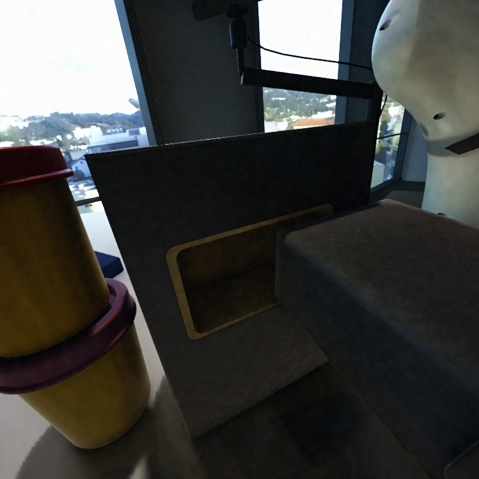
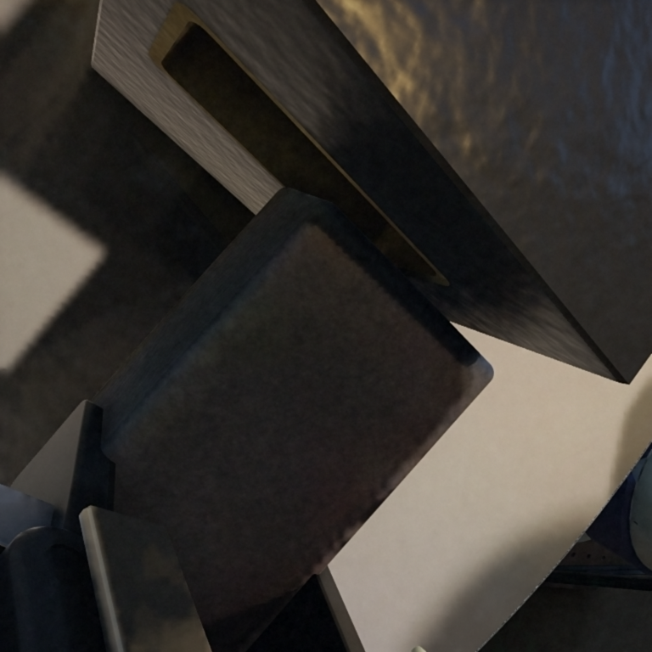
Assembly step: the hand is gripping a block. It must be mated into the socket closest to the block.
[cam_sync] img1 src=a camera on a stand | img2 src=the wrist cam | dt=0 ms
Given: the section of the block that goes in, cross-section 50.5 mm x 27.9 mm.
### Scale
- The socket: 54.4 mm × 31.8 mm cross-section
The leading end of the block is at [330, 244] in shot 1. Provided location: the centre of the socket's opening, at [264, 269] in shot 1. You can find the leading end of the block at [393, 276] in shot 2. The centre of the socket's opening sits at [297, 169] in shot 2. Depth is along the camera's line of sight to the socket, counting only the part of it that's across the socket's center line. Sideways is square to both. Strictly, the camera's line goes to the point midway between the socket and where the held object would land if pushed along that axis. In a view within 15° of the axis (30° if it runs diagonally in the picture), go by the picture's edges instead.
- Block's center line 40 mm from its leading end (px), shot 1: [457, 324]
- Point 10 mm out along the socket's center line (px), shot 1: [281, 284]
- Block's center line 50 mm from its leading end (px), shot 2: [223, 467]
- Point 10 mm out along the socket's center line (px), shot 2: [262, 213]
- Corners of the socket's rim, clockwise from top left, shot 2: [192, 16], [441, 278], [357, 257], [158, 64]
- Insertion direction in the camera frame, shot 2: [0.61, -0.79, 0.08]
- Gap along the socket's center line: 2 mm
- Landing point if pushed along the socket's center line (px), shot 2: [399, 267]
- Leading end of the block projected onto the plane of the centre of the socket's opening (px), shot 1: [326, 242]
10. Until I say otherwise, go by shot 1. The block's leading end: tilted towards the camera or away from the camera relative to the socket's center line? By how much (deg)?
Towards, 4°
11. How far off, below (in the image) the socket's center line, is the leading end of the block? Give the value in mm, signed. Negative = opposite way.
-20
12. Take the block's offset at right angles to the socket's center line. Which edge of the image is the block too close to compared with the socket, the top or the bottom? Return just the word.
top
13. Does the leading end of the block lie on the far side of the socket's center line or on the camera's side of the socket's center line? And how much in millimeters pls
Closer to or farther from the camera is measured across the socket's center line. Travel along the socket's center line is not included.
Far side, 19 mm
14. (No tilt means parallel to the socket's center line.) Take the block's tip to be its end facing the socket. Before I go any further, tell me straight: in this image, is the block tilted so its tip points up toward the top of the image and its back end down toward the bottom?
Yes
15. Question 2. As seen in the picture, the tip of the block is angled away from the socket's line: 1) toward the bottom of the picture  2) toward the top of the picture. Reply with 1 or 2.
2
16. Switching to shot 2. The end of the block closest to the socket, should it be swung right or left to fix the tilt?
It should be swung left.
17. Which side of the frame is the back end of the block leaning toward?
Left
